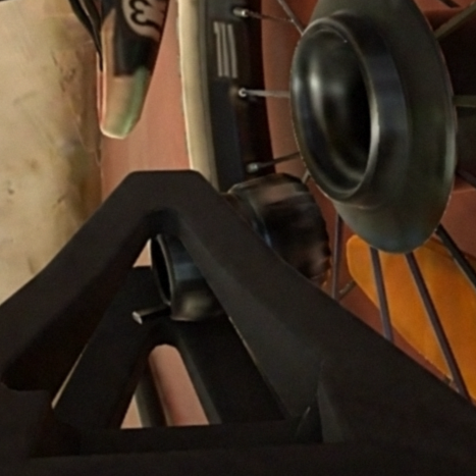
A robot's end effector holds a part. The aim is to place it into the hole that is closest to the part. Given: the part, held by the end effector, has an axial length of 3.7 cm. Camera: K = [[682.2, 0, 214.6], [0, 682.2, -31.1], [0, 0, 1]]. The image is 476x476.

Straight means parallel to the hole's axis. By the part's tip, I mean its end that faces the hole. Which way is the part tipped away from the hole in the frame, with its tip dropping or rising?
rising
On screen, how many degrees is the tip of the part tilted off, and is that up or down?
6°, up
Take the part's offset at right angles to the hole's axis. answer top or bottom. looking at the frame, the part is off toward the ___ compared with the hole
bottom
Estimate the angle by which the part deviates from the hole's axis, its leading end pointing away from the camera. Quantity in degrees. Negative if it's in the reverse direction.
1
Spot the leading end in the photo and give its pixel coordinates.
[305, 228]
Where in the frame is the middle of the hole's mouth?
[326, 109]
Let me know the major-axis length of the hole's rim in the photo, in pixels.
167 px
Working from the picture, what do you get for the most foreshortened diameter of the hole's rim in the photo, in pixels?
74 px
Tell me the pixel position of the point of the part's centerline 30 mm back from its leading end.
[165, 268]
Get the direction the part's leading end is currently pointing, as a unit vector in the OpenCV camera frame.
[0.93, -0.12, 0.36]
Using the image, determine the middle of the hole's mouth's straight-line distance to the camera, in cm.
14.8 cm
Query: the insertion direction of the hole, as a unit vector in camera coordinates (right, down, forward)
[0.95, -0.03, 0.31]
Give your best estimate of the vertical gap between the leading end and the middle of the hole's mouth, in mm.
6.5 mm
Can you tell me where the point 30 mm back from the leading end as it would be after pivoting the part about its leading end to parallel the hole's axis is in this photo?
[162, 251]
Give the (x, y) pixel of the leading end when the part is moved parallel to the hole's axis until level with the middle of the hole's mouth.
[334, 224]
